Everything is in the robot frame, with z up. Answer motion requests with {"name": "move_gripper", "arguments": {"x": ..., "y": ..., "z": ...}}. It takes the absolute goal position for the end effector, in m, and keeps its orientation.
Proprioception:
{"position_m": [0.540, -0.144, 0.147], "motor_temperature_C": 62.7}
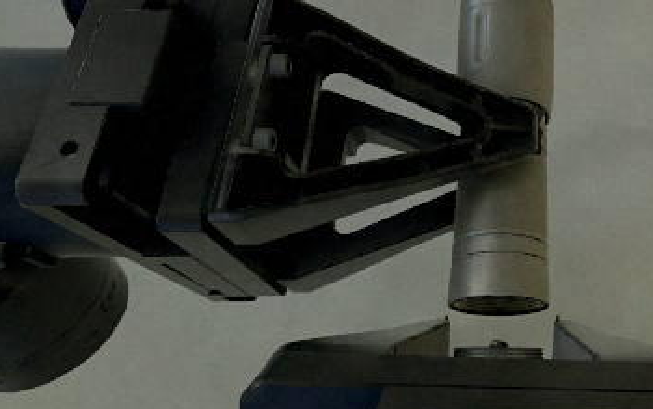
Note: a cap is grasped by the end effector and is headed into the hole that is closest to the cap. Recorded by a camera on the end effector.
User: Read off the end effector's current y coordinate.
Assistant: -0.144
